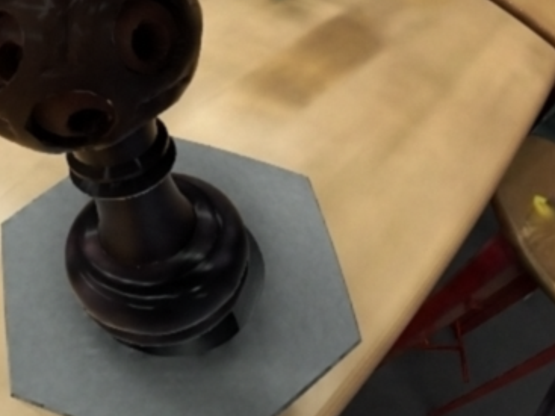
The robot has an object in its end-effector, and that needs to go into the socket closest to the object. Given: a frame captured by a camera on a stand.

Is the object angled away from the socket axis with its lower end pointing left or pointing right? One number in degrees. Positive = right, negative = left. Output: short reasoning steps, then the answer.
Lower end at (161, 269)
30 mm back along its center line: (115, 137)
If it were straight, that would be at (149, 144)
The difference has a component of 34.0 px left
At about 9.28 px/mm, that's 34.0 / 9.28 = 3.7 mm
Its tail end leans asin(3.7 / 30) = 7° that way, so its lower end points right
Answer: 7
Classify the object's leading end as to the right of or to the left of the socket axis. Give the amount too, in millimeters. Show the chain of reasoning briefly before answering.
Lower end at (161, 269), socket at (172, 268)
Gap along the axis ≈ 3.3 mm
Pushed straight in, it lands at (162, 278)
Its miss has a component of 10.2 px left
Scale that way ≈ 5.92 px/mm
Offset = 10.2 / 5.92 = 1.7 mm
Answer: 1.7 mm left
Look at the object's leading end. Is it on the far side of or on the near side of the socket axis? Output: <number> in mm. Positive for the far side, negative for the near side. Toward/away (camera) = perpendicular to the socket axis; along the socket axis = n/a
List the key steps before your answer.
Lower end at (161, 269), socket at (172, 268)
Gap along the axis ≈ 3.3 mm
Pushed straight in, it lands at (162, 278)
Its miss has a component of 8.9 px to the near side
Scale that way ≈ 5.17 px/mm
Offset = 8.9 / 5.17 = 1.7 mm
Answer: -1.7
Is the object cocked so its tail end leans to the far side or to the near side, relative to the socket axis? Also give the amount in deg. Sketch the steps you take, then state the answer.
Lower end at (161, 269)
30 mm back along its center line: (115, 137)
If it were straight, that would be at (149, 144)
The difference has a component of 11.5 px to the far side
At about 6.32 px/mm, that's 11.5 / 6.32 = 1.8 mm
Its tail end leans asin(1.8 / 30) = 3° that way, so its lower end points to the near side
Answer: 3° to the far side
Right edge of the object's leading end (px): (249, 260)
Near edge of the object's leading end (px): (165, 349)
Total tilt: 8°
